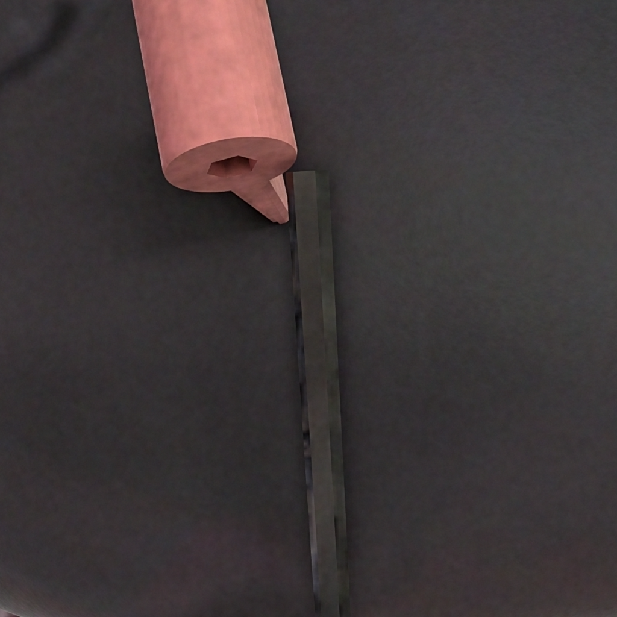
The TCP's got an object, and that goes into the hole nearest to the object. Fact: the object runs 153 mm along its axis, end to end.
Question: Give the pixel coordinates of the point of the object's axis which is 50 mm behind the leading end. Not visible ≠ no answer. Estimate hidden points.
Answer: [326, 518]

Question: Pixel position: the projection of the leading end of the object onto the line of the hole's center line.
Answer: [234, 180]

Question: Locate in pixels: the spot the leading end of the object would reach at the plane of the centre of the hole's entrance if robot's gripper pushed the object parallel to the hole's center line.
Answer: [304, 157]

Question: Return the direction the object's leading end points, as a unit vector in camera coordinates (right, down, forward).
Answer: [-0.06, -0.97, -0.23]

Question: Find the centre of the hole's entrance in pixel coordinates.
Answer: [232, 167]

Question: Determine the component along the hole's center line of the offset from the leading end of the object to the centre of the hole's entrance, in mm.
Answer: 1.8 mm

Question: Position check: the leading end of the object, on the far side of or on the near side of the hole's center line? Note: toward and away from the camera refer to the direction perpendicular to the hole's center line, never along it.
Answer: Far side

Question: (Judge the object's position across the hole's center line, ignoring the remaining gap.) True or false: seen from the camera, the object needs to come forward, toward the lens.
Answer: True

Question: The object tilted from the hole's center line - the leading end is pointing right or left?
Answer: Right

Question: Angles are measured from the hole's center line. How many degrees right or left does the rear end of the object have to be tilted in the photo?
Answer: 8° right.

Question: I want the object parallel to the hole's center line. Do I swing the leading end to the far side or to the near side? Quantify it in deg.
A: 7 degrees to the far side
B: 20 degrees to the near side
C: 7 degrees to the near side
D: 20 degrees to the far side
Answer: D
